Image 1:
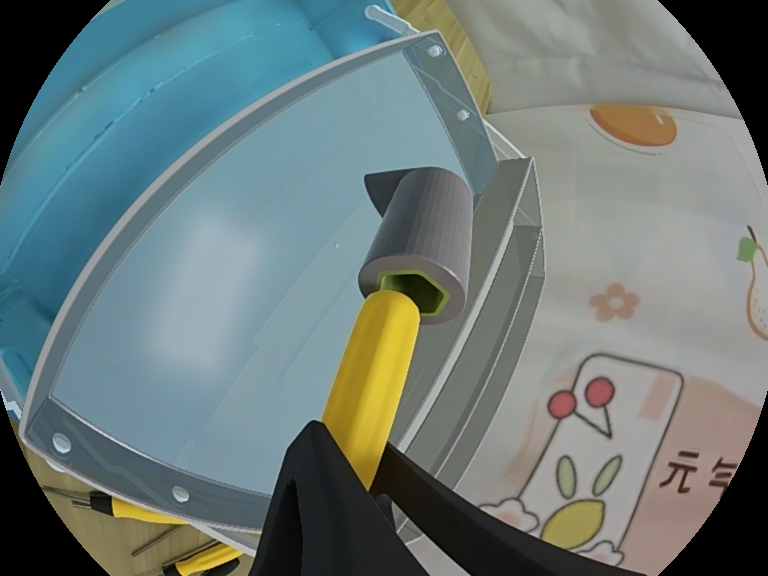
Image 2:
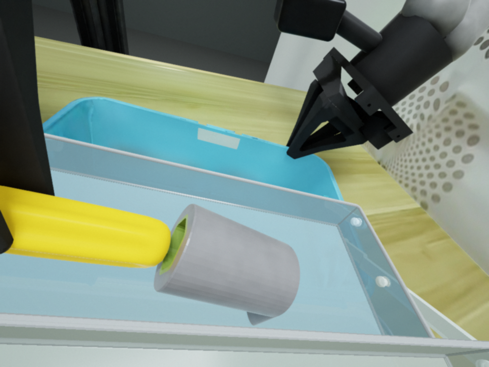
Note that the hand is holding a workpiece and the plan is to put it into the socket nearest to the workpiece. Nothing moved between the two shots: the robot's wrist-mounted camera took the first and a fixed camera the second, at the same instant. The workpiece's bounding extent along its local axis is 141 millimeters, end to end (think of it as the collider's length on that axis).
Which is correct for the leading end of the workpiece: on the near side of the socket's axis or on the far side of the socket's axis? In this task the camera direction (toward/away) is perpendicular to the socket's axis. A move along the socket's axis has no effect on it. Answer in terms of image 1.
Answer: far side
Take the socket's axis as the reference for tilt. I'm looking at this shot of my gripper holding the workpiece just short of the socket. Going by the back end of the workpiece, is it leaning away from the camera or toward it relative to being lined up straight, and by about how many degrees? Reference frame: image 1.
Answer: Away from the camera, 8°
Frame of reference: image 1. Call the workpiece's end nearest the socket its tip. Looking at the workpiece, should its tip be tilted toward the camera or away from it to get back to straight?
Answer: away
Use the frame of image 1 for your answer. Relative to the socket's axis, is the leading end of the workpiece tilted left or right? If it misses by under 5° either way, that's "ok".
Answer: ok
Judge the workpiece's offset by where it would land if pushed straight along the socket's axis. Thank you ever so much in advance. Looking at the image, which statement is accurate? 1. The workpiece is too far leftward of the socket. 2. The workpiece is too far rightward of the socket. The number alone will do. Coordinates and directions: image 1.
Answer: 1
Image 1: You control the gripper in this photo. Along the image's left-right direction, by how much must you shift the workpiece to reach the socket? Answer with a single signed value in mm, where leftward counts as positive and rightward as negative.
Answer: -4 mm
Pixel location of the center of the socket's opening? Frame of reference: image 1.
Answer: (410, 295)
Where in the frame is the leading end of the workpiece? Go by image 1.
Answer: (395, 297)
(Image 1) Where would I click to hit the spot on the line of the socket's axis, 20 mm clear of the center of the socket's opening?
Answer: (393, 358)
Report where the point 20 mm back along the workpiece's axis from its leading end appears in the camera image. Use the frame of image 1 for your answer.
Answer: (375, 362)
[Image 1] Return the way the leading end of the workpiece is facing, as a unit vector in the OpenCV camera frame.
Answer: [0.28, -0.84, 0.47]
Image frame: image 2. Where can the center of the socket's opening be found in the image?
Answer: (174, 243)
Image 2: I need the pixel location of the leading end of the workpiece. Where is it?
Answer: (168, 245)
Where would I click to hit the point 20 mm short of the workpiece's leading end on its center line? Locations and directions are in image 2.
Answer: (108, 236)
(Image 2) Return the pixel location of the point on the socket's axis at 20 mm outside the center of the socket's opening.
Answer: (116, 224)
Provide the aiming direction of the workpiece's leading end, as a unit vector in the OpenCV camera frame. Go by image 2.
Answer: [0.85, 0.30, 0.43]
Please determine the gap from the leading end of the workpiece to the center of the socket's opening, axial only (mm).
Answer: 1
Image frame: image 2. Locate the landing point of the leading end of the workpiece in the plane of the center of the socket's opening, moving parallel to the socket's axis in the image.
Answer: (169, 246)
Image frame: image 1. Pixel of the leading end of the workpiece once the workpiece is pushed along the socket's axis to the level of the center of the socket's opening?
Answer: (395, 295)
